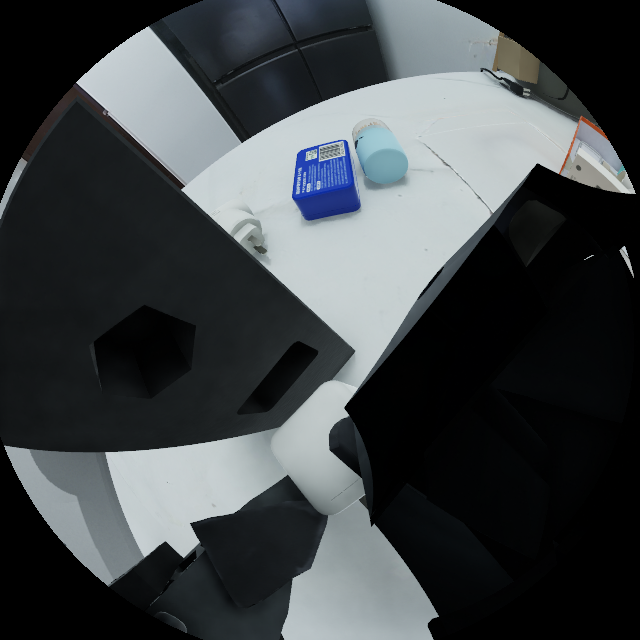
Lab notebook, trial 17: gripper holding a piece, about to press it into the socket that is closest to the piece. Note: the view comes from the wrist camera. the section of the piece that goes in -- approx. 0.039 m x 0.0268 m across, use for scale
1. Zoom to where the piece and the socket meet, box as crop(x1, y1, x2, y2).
crop(190, 300, 360, 470)
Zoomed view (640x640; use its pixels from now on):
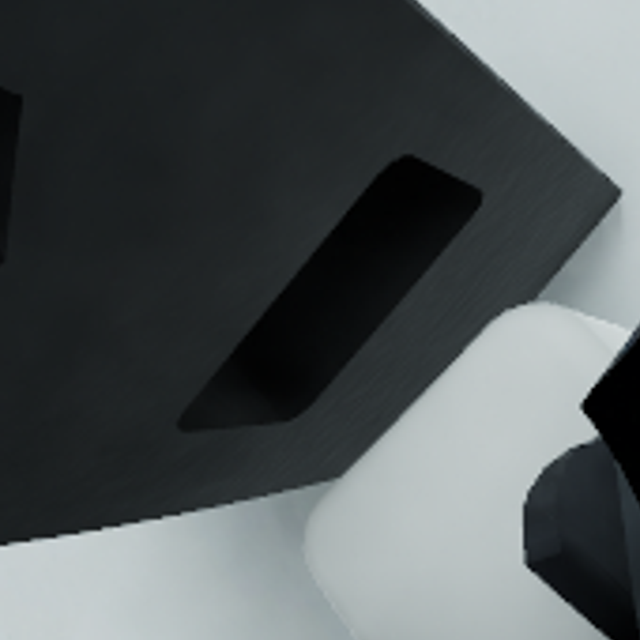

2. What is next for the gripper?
Tilt the piece's tail end 6 degrees right and 9 degrees away from the camera, pivoting on its leading end. Shift the piece 1 mm left and 1 mm toward the camera. Then push it straight in.

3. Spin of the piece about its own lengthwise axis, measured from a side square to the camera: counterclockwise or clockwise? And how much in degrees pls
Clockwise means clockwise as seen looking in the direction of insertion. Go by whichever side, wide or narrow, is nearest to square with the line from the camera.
counterclockwise, 21 degrees

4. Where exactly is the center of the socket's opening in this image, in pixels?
[339, 308]

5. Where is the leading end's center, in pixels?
[456, 418]

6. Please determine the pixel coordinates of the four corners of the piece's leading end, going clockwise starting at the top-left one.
[510, 288], [603, 322], [416, 511], [286, 520]

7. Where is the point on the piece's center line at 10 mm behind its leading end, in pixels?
[513, 486]

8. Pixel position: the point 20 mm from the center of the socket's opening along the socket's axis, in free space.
[460, 432]

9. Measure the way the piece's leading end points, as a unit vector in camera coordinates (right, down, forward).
[-0.60, -0.55, 0.58]

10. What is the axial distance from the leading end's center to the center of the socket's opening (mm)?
18 mm

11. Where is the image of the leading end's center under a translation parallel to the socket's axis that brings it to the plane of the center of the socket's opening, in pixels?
[345, 306]
